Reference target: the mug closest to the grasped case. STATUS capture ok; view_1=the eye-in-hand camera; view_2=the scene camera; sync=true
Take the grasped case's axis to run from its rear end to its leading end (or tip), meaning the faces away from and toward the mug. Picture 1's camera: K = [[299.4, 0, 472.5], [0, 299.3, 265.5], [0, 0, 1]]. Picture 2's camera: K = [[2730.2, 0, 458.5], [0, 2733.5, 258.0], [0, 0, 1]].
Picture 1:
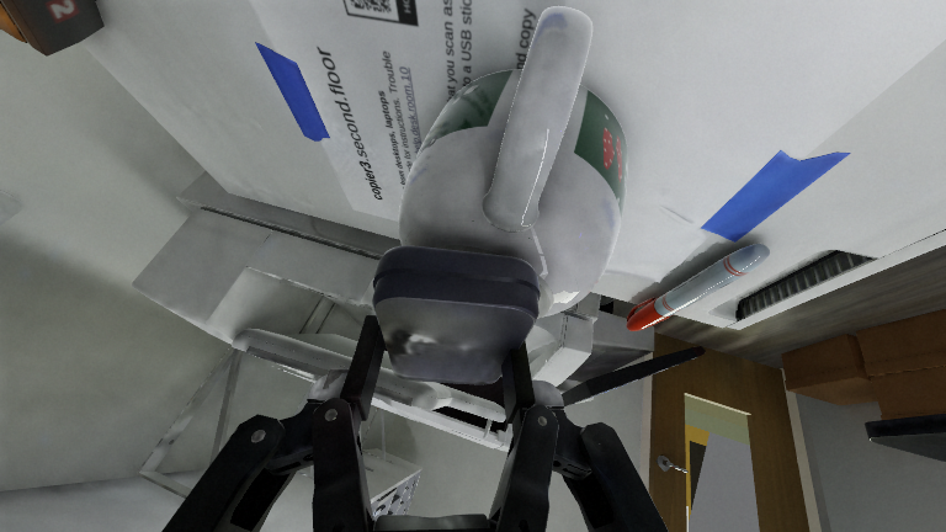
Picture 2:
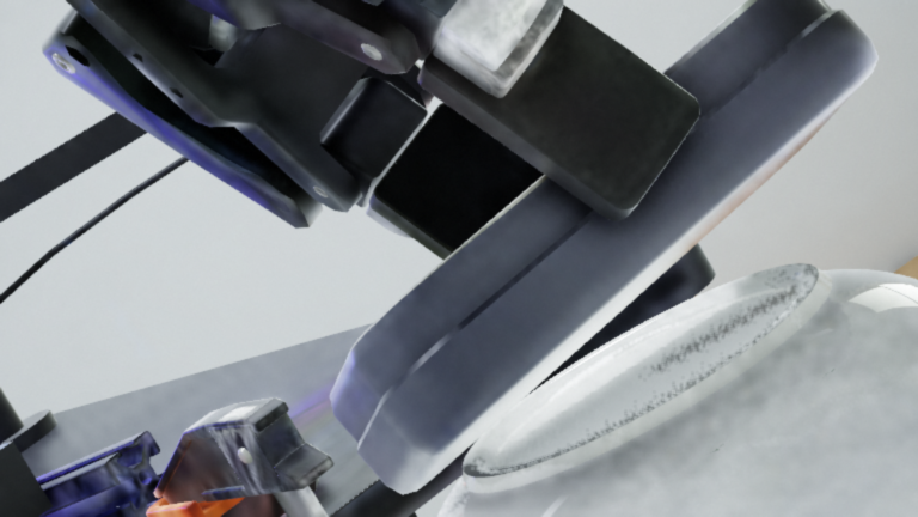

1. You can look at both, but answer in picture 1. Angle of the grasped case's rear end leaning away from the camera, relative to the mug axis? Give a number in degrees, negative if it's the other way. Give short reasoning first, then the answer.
If it were straight, the grasped case would be seen about 71° from end-on
It's seen about 63° from end-on
Its rear end leans 71 - 63 = 8° towards the camera, so its leading end points away from the camera
Answer: -8
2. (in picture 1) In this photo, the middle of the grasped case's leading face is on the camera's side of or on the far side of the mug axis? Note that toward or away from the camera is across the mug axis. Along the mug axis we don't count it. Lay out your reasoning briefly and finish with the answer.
Picture 1: leading end at (454, 312), mug at (481, 291)
Picture 2: leading end at (641, 285), mug at (638, 367)
Let g be the gap along the axis, d the offset away from picture 1's camera, and s the offset to the right in picture 1
s ≈ -9.6 mm
In picture 1 it looks 13.6 mm out along the axis: 0.91 g + 0.41 d + 0.01 s = 13.6
In picture 2 it looks 6.9 mm across the axis (right is positive): 0.96 d - 0.29 s = 6.9
Solving: g = 13.1 mm, d = 4.3 mm
Answer: Far side
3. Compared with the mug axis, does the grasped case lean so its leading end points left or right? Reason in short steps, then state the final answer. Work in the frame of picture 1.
Leading end at (454, 312)
20 mm back along its center line: (451, 352)
If it were straight, that would be at (439, 351)
The difference has a component of 11.8 px right
At about 2.23 px/mm, that's 11.8 / 2.23 = 5.3 mm
Its rear end leans asin(5.3 / 20) = 15° that way, so its leading end points left
Answer: Left
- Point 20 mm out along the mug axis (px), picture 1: (469, 329)
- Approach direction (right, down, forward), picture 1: [0.30, -0.82, 0.48]
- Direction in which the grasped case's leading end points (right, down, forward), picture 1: [0.02, -0.81, 0.59]
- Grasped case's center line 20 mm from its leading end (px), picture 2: (556, 192)
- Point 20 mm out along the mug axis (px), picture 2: (578, 262)
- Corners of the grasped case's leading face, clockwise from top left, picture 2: (446, 447), (907, 37), (800, 151), (391, 516)
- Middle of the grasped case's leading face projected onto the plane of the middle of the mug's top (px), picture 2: (681, 355)
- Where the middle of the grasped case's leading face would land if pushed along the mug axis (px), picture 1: (462, 288)
